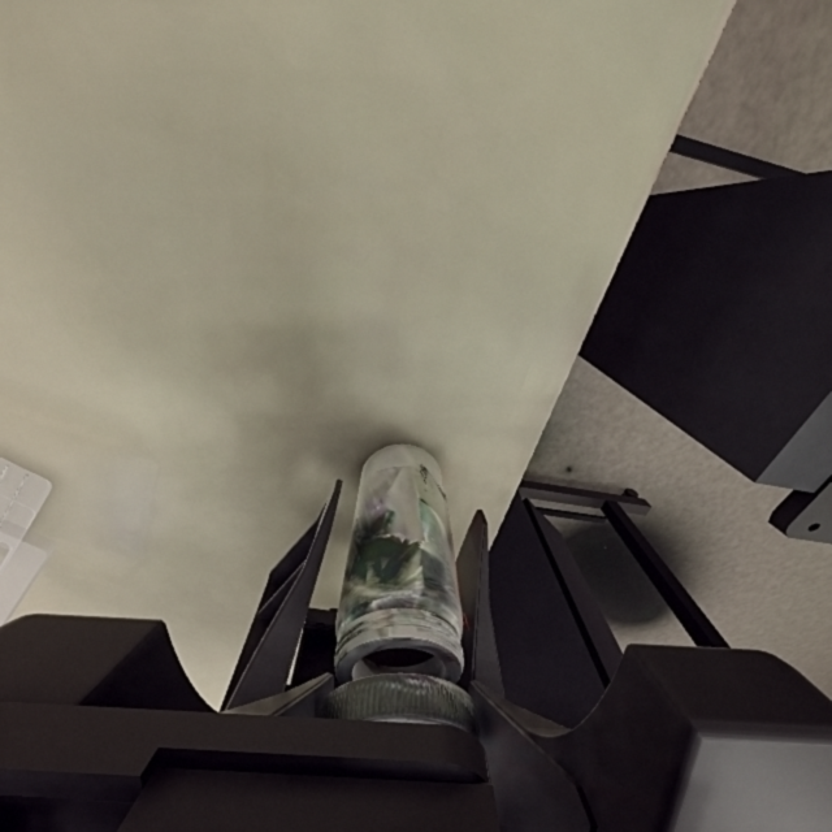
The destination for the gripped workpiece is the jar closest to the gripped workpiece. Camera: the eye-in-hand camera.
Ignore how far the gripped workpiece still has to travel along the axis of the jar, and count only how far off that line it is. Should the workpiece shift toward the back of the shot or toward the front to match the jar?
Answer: Toward the front
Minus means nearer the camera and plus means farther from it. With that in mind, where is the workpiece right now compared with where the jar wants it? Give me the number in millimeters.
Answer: +6.0 mm
